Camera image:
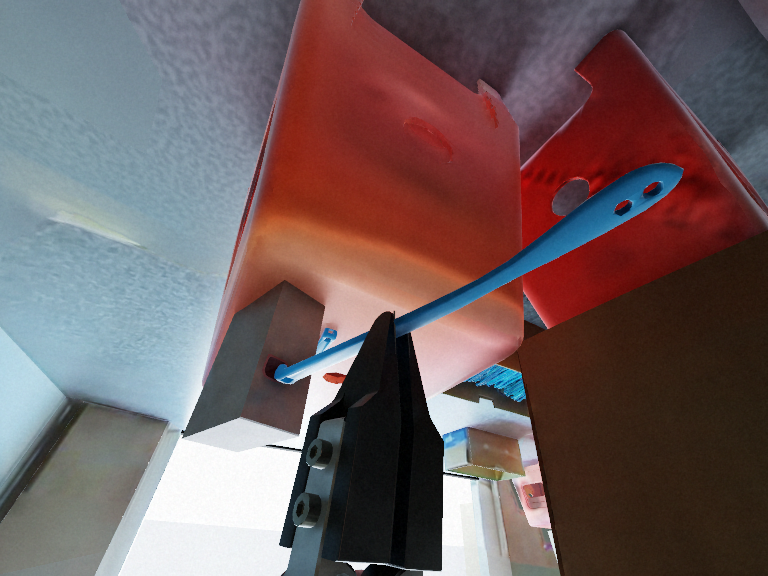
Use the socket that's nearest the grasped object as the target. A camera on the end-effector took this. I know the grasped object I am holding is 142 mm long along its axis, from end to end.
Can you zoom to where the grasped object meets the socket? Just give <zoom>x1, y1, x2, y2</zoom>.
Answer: <zoom>230, 330, 330, 430</zoom>
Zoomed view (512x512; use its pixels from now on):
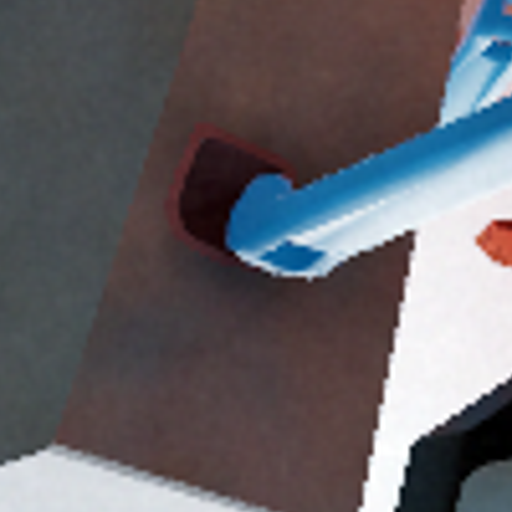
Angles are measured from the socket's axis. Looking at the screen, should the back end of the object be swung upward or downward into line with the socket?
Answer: downward
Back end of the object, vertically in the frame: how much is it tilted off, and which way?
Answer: 3°, up
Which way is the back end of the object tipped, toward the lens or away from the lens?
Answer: Toward the lens
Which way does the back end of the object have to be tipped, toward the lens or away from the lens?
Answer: Away from the lens
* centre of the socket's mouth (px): (232, 199)
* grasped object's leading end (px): (266, 239)
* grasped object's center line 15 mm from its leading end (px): (367, 185)
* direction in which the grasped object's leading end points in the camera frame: [-0.72, 0.44, 0.54]
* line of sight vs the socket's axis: 36°
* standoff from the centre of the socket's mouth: 1.3 mm
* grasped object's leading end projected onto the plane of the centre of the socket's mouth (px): (257, 242)
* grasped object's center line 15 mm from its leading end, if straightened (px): (376, 191)
